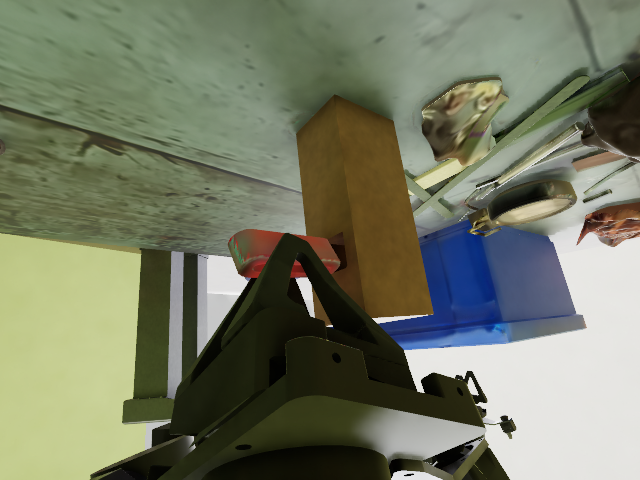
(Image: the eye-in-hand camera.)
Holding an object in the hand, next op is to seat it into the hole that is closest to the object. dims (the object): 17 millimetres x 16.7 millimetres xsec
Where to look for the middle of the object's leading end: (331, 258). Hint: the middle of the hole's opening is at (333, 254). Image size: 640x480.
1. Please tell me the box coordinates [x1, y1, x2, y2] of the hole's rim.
[320, 231, 347, 276]
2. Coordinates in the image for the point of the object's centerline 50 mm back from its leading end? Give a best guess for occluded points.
(262, 254)
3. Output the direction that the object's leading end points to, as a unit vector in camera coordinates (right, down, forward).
[0.70, 0.08, 0.71]
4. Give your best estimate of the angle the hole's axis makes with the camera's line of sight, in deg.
51.4 degrees
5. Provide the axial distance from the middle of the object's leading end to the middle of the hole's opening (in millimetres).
1 mm
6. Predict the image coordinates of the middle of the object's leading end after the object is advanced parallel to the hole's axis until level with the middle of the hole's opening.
(333, 259)
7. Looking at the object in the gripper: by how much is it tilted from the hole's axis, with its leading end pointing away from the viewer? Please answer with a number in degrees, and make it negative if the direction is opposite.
9.5
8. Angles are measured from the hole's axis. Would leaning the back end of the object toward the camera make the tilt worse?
Yes
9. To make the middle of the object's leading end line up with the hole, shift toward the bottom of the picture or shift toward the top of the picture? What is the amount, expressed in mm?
Up, 3 mm
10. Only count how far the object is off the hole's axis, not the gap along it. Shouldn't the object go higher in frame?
Yes
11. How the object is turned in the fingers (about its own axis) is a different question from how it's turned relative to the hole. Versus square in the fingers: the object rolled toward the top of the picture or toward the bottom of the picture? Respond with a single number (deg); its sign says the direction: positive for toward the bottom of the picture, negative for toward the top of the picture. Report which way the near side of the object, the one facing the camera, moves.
-1.5
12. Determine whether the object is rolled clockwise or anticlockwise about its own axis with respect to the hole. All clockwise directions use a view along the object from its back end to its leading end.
Anticlockwise
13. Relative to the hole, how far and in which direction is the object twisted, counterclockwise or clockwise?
It's twisted 24.4° counterclockwise.
